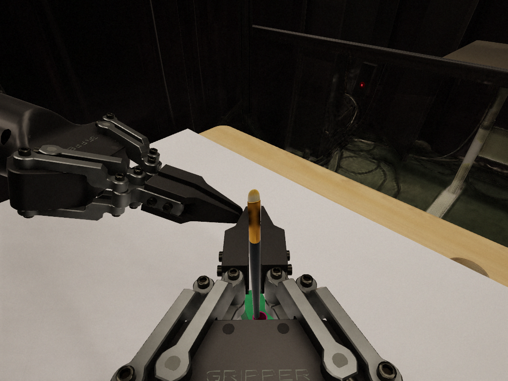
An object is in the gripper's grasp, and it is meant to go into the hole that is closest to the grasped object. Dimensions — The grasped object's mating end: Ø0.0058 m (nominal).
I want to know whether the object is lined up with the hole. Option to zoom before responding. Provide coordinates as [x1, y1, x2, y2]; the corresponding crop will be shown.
[210, 260, 310, 360]
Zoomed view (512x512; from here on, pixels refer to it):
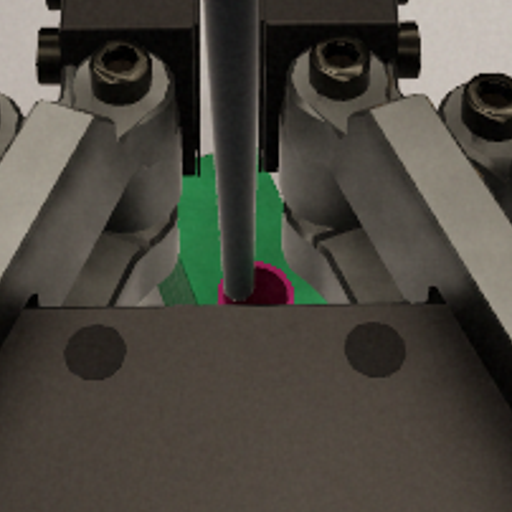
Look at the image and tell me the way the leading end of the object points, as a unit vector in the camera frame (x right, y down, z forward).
[0.02, 0.74, 0.67]
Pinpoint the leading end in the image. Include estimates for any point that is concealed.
(238, 288)
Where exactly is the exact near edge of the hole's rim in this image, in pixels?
(255, 327)
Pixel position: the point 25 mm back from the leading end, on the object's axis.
(237, 216)
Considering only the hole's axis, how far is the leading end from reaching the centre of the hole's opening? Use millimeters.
5.9 mm
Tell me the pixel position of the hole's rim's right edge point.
(288, 297)
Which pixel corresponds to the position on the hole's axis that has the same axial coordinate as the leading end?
(255, 278)
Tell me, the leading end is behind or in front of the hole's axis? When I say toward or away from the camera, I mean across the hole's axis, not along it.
In front
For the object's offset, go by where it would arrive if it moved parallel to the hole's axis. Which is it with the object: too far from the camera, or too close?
Too close to the camera, 2.0 mm.
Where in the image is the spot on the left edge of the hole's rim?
(223, 296)
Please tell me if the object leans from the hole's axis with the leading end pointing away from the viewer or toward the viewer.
Away
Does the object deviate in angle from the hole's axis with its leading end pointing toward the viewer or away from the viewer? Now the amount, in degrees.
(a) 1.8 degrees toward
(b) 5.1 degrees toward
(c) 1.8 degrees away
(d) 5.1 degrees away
d
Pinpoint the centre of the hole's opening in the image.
(255, 296)
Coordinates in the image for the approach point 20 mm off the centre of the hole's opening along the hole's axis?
(256, 231)
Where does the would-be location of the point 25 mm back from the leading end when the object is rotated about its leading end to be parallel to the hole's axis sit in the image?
(239, 204)
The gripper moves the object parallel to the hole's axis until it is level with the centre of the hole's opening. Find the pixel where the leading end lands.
(238, 306)
